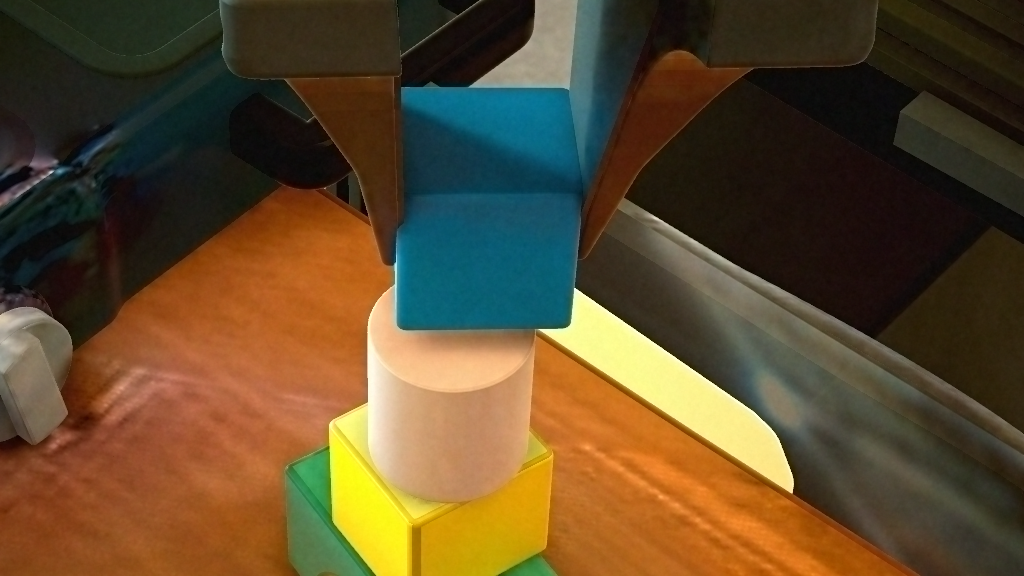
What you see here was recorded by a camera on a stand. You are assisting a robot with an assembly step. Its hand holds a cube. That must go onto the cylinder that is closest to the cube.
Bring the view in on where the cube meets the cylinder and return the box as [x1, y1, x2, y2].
[250, 40, 680, 470]
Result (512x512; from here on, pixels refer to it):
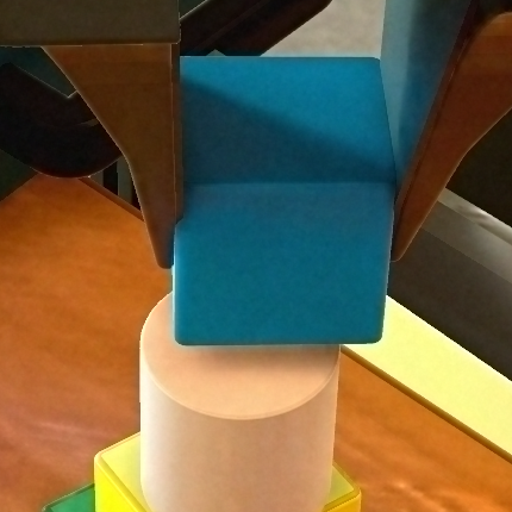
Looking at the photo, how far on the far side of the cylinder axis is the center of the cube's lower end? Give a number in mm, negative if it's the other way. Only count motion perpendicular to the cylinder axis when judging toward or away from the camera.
+7.6
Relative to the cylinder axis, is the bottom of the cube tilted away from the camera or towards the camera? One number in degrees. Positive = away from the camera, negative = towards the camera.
-5
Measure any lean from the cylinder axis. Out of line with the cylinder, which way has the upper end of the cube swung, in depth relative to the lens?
Away from the lens
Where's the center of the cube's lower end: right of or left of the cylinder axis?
Right
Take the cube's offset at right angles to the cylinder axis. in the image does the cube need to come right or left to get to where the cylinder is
left
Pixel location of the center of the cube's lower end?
[273, 278]
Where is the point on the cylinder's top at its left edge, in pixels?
[139, 338]
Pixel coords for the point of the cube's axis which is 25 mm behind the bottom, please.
[279, 139]
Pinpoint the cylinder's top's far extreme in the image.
[243, 270]
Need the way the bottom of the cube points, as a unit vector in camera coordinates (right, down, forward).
[-0.04, 0.75, 0.65]
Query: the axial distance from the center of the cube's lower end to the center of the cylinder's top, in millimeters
5.5 mm
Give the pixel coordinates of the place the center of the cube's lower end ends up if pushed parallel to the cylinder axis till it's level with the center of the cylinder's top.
[272, 305]
